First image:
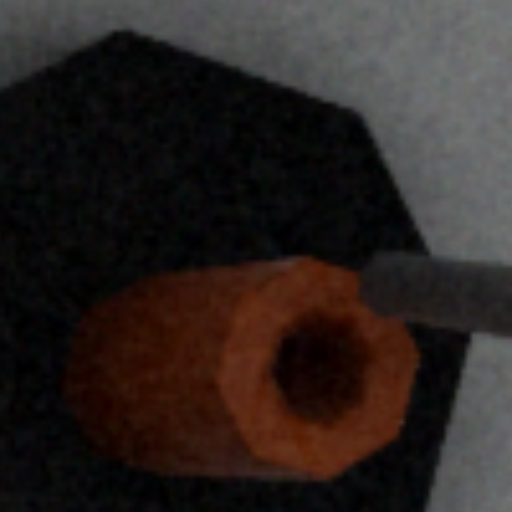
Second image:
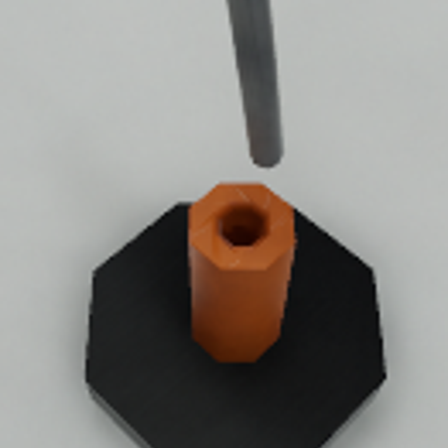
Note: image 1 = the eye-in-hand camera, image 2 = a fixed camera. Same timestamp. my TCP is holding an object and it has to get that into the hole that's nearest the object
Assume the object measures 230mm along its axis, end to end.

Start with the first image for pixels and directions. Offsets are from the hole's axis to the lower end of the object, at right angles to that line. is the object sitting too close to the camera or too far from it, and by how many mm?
too far from the camera, 1.5 mm
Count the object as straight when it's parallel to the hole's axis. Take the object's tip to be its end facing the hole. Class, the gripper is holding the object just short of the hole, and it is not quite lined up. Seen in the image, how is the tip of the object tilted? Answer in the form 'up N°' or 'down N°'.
up 5°
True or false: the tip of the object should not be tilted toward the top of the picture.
True
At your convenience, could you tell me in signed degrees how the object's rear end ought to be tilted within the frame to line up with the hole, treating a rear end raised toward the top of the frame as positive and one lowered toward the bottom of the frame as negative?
+5°
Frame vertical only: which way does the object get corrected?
Toward the bottom
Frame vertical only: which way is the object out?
Toward the top
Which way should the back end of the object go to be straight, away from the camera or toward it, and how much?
Away from the camera, 6 degrees.
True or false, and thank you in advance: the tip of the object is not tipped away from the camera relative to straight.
False
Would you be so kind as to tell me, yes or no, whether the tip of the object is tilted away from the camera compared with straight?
Yes
